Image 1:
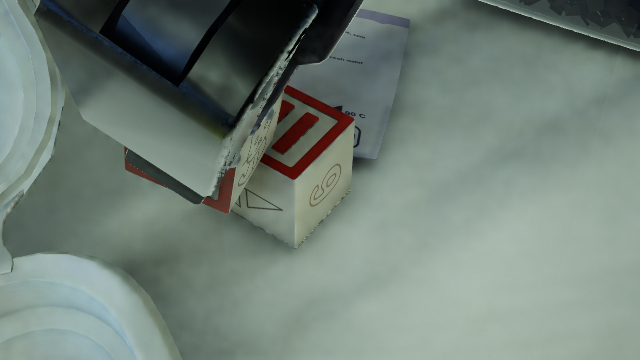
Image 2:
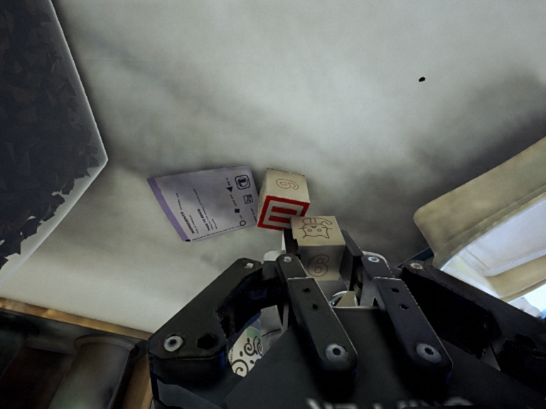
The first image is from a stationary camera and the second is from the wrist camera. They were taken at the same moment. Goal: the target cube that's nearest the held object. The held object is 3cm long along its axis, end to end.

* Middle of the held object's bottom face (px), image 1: [202, 152]
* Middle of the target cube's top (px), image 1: [283, 125]
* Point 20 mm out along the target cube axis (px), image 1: [282, 70]
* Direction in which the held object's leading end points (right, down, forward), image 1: [-0.18, 0.60, 0.78]
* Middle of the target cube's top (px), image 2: [282, 215]
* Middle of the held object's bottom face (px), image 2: [310, 233]
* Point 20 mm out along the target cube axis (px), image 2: [284, 238]
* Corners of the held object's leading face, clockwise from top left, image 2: [290, 216], [334, 215], [329, 249], [289, 249]
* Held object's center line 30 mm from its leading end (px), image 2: [318, 264]
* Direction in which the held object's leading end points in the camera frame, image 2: [-0.02, -0.52, 0.85]
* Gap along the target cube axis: 0.3 cm
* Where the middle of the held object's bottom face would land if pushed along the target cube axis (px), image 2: [310, 230]
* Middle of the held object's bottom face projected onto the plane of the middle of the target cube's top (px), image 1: [203, 159]
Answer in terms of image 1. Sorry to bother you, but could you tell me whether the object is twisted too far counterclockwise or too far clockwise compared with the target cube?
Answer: Counterclockwise
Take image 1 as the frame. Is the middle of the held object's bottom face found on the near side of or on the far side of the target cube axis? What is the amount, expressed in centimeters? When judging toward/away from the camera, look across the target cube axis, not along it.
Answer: Near side, 1.1 cm
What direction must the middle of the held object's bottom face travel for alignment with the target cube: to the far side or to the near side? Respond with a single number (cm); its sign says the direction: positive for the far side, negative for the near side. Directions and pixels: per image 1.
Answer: 1.1
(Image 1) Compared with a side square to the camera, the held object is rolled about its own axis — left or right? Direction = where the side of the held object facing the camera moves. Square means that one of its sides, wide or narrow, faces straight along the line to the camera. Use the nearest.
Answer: Left
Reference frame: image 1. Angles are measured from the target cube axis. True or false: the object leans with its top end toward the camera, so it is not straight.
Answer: True
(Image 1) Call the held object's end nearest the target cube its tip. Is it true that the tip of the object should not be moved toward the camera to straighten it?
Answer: No
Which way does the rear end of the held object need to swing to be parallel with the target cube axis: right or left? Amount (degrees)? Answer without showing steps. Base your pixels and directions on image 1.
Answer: Left, 9 deg
